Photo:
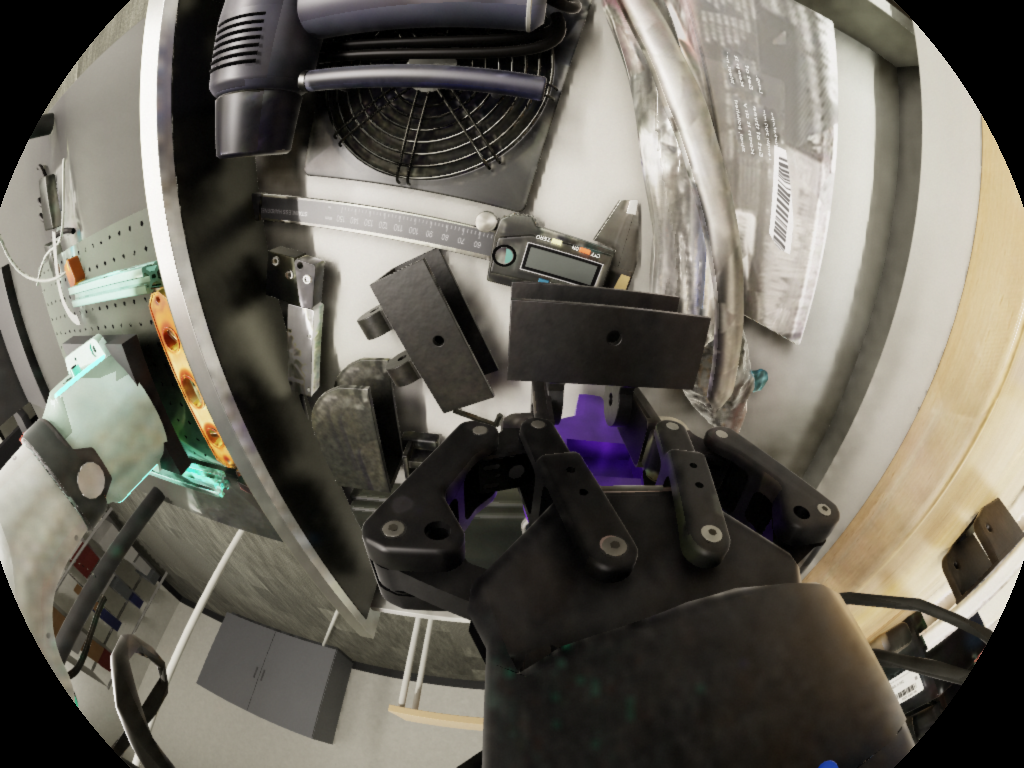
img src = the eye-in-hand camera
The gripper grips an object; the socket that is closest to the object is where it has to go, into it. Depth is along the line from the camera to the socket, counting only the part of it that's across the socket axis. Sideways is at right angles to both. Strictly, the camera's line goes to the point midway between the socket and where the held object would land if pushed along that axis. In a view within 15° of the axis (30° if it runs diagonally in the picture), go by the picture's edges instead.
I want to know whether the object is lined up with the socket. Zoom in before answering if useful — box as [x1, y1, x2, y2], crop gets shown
[430, 250, 760, 580]
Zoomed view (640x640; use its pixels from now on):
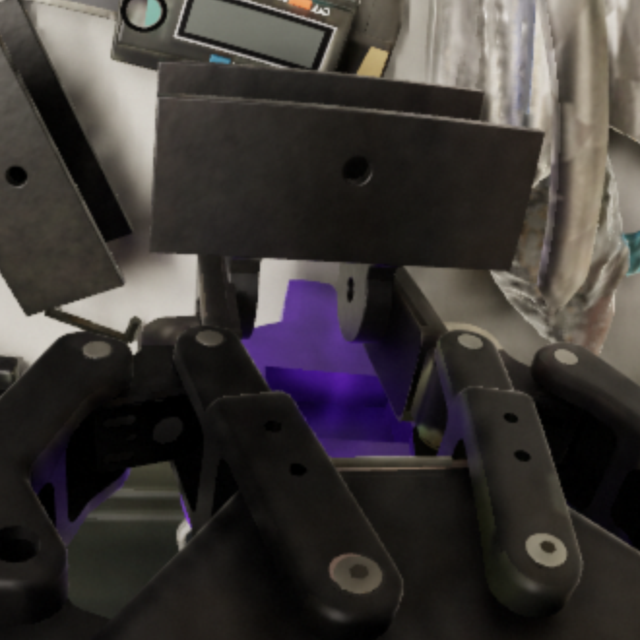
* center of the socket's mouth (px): (339, 404)
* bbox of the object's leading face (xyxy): [215, 316, 373, 349]
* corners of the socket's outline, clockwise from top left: (264, 366), (396, 377), (417, 443), (272, 434)
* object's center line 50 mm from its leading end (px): (326, 125)
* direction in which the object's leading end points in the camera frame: [-0.06, 0.89, 0.45]
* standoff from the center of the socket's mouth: 0.023 m
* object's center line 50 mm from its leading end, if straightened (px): (341, 132)
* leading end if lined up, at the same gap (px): (362, 335)
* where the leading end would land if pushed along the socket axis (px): (274, 403)

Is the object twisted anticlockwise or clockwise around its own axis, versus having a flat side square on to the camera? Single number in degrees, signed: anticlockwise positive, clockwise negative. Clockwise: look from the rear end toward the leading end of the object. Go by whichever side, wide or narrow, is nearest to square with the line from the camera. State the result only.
14

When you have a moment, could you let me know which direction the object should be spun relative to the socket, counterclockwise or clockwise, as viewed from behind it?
Clockwise

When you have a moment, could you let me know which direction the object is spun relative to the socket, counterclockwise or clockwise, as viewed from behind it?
Counterclockwise

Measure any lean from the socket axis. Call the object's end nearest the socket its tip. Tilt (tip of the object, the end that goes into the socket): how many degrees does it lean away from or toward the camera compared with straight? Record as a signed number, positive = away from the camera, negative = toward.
-3°

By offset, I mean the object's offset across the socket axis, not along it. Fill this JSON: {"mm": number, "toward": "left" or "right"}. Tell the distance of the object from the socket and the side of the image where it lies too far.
{"mm": 16, "toward": "left"}

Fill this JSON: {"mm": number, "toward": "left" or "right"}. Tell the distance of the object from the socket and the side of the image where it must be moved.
{"mm": 16, "toward": "right"}

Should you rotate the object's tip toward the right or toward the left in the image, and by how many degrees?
Toward the left, 4°

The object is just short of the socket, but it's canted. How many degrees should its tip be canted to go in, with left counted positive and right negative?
+4°

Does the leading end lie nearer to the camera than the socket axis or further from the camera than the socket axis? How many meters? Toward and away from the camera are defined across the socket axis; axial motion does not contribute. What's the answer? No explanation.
nearer, 0.007 m

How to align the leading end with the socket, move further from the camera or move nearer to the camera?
further
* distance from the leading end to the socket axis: 0.017 m
